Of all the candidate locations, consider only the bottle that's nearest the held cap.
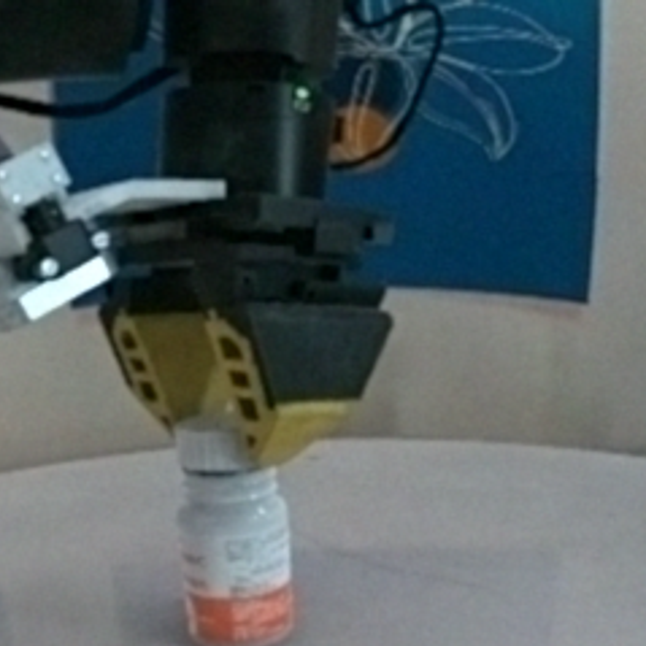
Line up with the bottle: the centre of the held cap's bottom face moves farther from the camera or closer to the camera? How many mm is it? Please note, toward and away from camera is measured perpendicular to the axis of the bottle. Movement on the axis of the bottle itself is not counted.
Can't tell exactly from this view: somewhere between 4.0 mm closer and 15.0 mm farther. I'd look again from closer, or from another side.

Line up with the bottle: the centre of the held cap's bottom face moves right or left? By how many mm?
2.3 mm left

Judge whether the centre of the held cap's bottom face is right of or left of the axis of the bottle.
Right

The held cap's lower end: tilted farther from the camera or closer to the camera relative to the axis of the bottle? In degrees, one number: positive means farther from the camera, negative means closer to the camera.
0

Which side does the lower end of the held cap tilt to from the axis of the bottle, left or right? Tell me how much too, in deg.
1° left

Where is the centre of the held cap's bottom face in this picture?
(232, 457)

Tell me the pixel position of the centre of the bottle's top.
(227, 462)

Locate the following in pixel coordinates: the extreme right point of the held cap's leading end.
(289, 454)

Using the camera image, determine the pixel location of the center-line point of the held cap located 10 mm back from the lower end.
(231, 433)

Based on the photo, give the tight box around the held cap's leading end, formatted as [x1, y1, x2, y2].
[177, 445, 289, 471]

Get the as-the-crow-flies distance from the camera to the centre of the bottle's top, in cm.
35.1 cm

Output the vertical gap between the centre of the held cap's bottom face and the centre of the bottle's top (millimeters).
3.3

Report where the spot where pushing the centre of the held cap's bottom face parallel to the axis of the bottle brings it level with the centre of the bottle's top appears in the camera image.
(233, 465)
